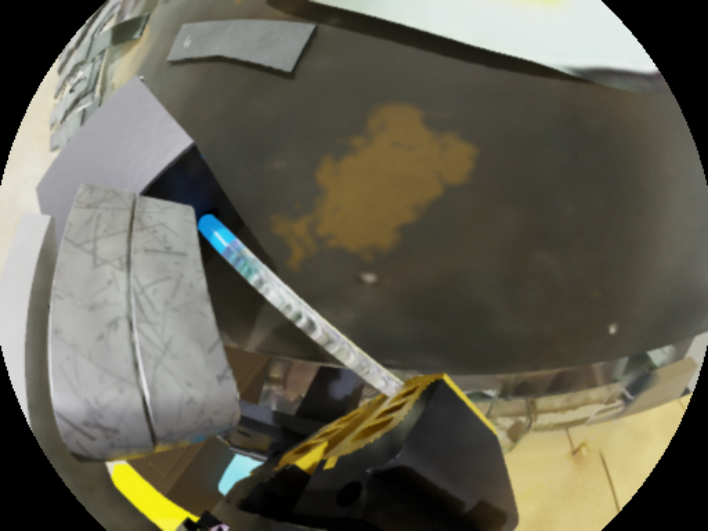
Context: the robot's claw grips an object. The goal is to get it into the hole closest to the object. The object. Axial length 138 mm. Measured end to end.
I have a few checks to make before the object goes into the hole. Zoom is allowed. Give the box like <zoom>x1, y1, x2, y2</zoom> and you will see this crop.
<zoom>120, 180, 260, 320</zoom>
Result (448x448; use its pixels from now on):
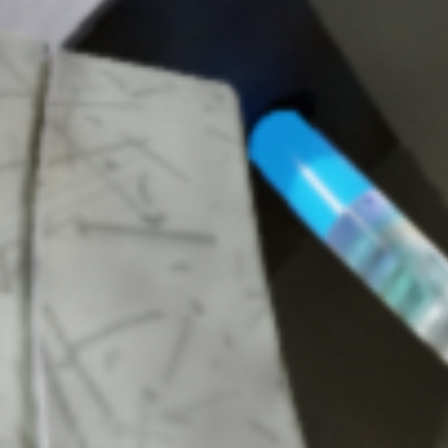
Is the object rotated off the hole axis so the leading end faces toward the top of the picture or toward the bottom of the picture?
down
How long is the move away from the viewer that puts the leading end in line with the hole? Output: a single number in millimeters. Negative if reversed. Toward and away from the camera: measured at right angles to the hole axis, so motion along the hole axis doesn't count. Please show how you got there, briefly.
Leading end at (266, 127), hole at (276, 130)
Gap along the axis ≈ 2.2 mm
Pushed straight in, it lands at (255, 114)
Its miss has a component of 25.7 px toward the viewer
Scale that way ≈ 3.67 px/mm
Offset = 25.7 / 3.67 = 7.0 mm
Answer: +7.0
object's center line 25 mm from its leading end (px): (413, 277)
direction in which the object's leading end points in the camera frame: [-0.72, -0.68, -0.15]
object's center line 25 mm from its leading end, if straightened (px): (405, 283)
